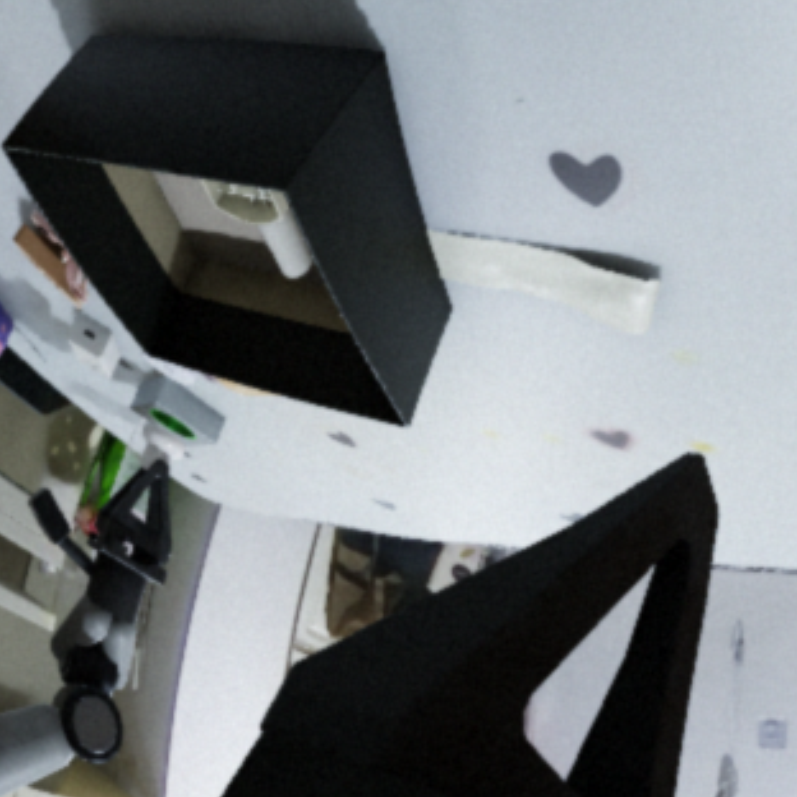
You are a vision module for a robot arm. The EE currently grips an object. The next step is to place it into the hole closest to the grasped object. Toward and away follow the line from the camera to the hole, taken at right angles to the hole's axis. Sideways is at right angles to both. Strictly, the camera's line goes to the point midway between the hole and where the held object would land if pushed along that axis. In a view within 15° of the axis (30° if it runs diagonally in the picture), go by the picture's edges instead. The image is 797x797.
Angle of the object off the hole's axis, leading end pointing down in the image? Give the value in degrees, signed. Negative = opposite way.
1
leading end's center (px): (165, 435)
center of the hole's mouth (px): (172, 424)
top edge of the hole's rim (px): (151, 411)
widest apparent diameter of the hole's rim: 49 px
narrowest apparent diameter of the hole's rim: 11 px
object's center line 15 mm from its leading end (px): (159, 450)
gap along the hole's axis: 13.6 mm
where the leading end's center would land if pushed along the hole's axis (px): (170, 422)
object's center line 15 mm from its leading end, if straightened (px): (159, 450)
